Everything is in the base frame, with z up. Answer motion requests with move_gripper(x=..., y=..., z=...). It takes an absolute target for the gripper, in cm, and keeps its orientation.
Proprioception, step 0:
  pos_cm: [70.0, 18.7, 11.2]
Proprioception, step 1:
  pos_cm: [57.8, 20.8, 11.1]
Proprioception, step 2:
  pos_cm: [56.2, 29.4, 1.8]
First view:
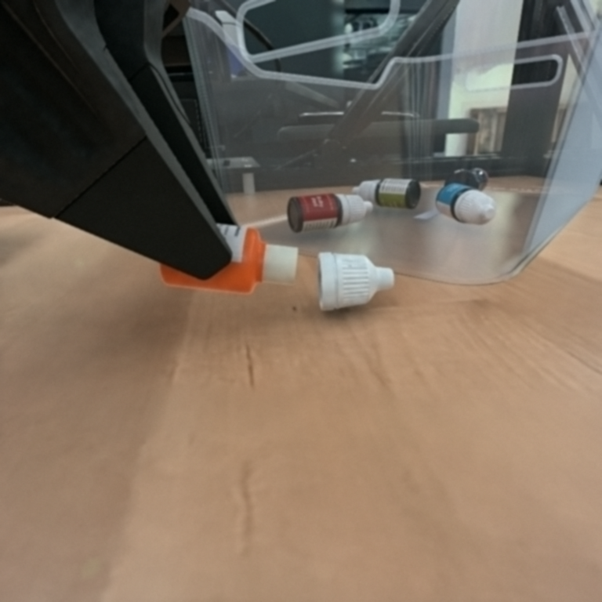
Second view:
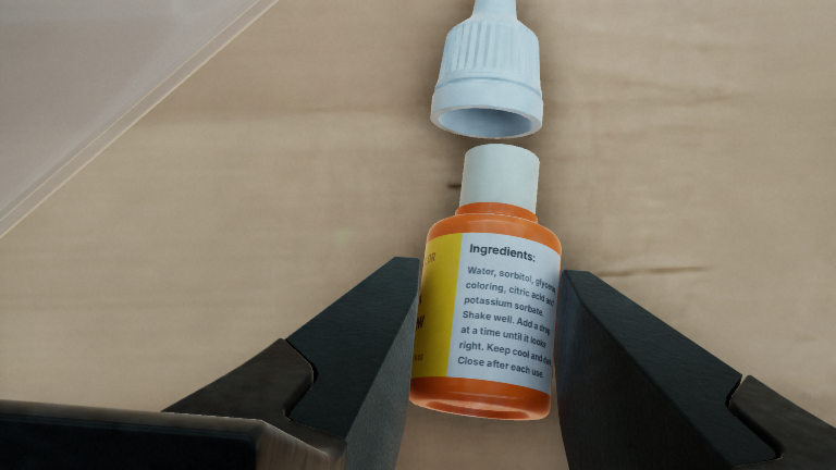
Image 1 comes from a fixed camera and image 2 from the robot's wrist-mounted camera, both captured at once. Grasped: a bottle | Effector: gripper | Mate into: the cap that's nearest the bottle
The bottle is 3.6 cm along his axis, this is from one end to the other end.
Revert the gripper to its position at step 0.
move_gripper(x=70.0, y=18.7, z=11.2)
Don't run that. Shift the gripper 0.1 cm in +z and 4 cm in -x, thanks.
move_gripper(x=52.2, y=29.4, z=1.9)
